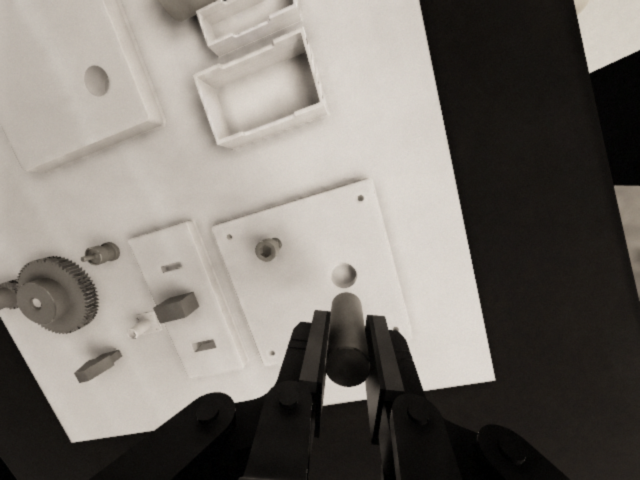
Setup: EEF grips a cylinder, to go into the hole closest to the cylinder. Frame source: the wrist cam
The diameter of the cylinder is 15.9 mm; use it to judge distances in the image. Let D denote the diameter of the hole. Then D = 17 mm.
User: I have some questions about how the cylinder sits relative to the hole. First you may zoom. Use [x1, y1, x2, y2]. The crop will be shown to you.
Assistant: [250, 240, 420, 410]
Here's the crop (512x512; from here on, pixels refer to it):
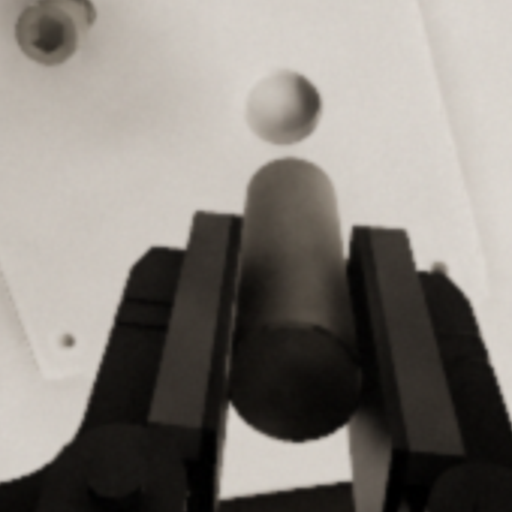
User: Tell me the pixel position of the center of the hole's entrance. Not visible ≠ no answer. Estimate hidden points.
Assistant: (281, 107)
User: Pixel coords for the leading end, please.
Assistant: (290, 198)
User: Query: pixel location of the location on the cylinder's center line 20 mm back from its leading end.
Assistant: (291, 256)
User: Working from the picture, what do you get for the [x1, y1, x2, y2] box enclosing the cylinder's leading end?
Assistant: [245, 156, 336, 240]
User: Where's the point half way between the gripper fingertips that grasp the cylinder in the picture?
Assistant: (292, 309)
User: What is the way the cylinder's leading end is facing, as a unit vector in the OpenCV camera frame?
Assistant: [0.09, -0.19, 0.98]
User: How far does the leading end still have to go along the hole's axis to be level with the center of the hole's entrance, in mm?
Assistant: 33.3 mm
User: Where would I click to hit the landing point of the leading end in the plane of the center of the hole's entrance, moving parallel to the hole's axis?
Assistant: (295, 127)
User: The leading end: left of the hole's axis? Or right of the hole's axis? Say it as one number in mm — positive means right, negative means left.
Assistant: 3.4
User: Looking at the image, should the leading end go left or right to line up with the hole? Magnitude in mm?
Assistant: 3.4 mm left
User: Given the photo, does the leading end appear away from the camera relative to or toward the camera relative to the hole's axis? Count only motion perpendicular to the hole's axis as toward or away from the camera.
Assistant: Away
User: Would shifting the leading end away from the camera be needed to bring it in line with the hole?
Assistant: No
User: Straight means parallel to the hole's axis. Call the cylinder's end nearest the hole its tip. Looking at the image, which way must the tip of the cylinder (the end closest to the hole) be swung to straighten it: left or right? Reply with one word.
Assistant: right
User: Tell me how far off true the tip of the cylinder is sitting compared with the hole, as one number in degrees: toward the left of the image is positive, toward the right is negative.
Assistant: 1.9°
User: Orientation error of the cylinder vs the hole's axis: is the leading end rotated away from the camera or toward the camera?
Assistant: Away
